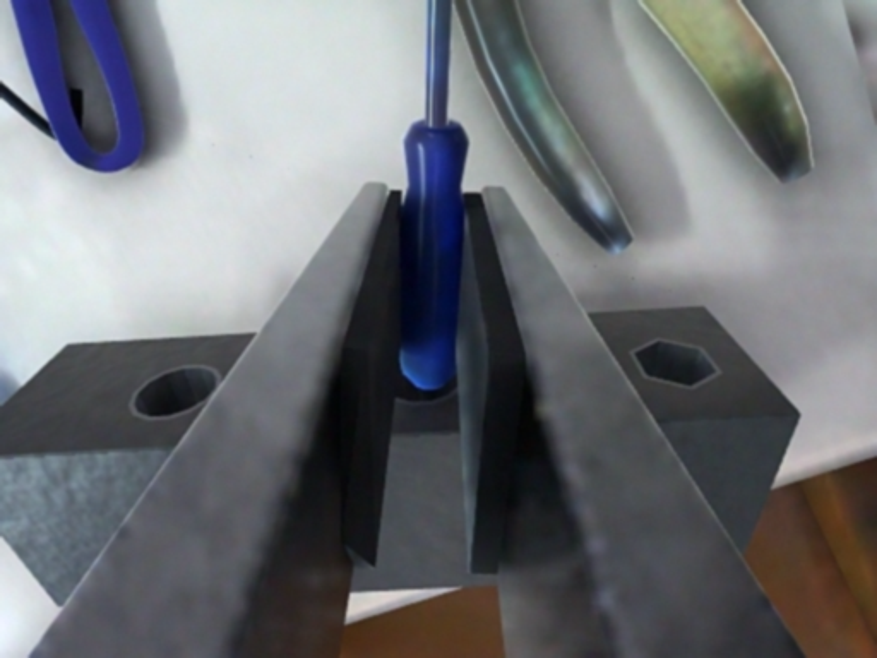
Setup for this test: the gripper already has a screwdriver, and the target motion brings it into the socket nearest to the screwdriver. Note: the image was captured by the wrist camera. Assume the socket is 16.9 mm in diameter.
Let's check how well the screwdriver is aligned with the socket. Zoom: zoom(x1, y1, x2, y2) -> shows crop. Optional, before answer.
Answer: zoom(280, 170, 630, 520)
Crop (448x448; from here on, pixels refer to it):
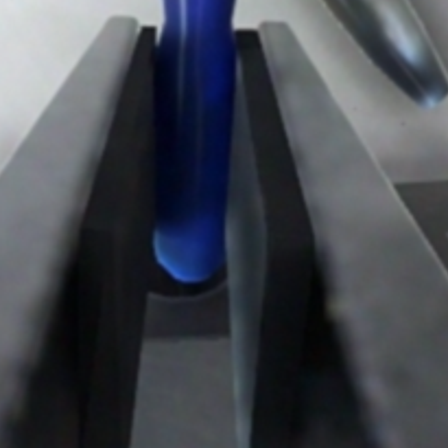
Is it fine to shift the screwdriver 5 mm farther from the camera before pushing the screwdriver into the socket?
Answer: No. Tilt the screwdriver's back end 4.8° left and 9.2° farther from the camera, pivoting on its leading end. Then make that move, and slide it straight in.
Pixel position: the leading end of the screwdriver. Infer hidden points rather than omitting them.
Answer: [191, 263]
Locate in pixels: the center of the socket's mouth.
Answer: [183, 265]
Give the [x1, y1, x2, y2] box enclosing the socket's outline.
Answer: [133, 236, 233, 297]
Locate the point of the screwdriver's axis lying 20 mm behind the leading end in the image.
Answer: [194, 162]
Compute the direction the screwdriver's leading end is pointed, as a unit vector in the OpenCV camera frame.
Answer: [-0.03, 0.76, 0.65]
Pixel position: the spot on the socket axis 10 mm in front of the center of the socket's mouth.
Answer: [178, 215]
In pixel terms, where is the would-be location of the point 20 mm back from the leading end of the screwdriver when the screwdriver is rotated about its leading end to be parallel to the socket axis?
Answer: [181, 150]
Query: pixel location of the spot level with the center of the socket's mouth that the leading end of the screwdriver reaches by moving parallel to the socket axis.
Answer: [193, 283]
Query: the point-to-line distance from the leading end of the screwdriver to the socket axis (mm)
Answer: 5
